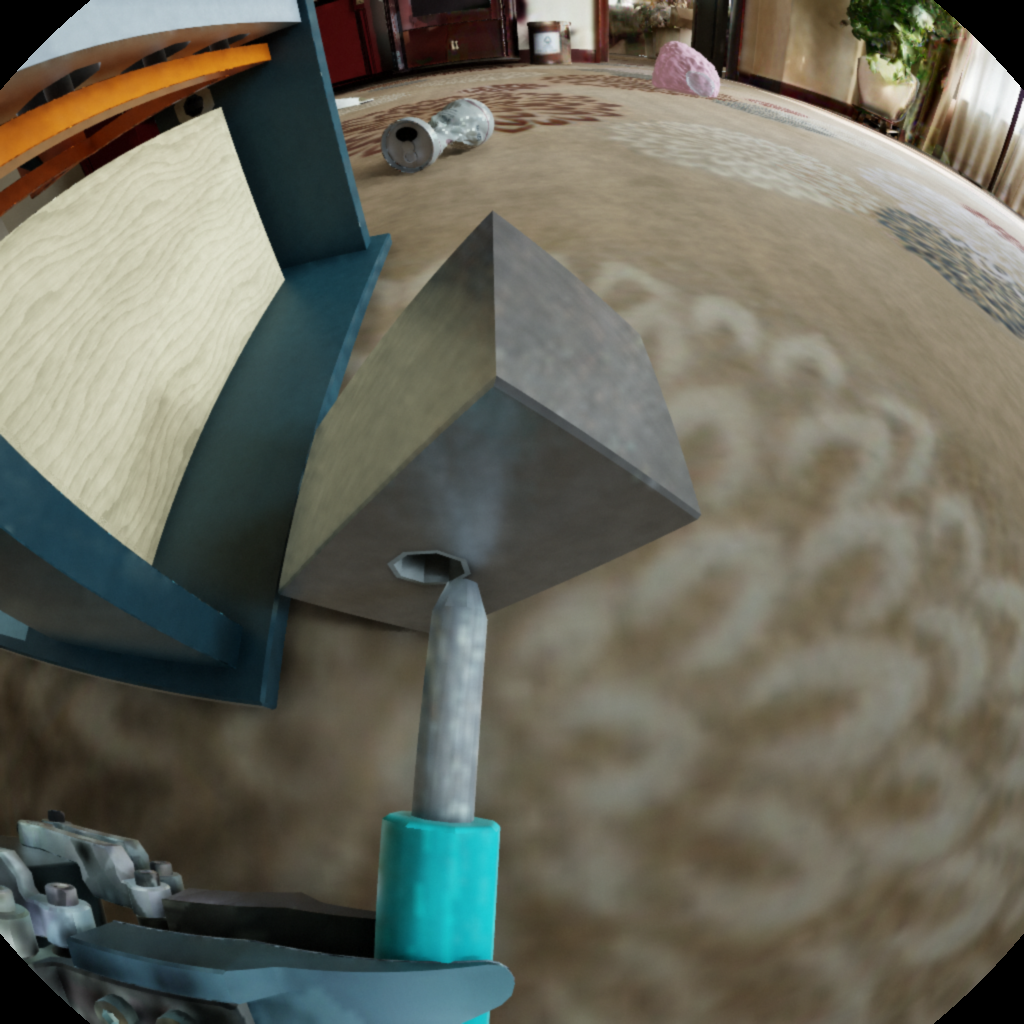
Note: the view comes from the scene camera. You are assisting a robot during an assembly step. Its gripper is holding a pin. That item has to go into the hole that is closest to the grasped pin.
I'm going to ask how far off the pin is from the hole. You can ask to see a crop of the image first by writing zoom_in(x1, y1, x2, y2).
zoom_in(320, 520, 600, 800)
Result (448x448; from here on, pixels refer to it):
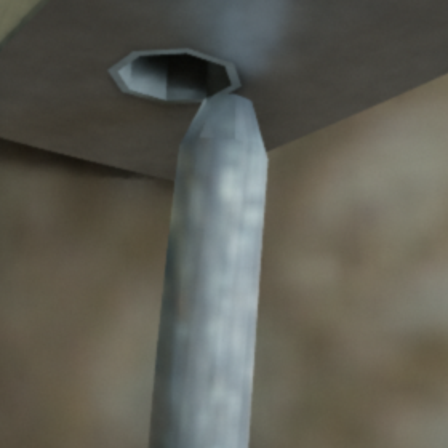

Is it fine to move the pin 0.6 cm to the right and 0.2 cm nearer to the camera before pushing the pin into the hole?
No. That move goes the wrong way. Swing the pin's tail end 5.0° to the right, pivoting on its leading end. Move the pin 0.6 cm to the left and 0.2 cm nearer to the camera. Then slide it straight in.

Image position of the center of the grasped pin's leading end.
[229, 101]

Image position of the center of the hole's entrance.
[175, 78]

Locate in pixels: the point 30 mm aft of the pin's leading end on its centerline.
[204, 379]

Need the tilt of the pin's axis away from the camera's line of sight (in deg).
67.4°

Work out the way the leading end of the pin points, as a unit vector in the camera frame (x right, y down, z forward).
[0.05, -0.85, 0.53]

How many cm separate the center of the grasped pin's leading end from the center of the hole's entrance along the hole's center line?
0.2 cm

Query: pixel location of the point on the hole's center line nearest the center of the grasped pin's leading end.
[174, 93]

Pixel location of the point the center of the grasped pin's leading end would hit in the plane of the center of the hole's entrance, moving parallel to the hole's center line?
[229, 86]

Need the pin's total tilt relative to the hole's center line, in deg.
5.0°
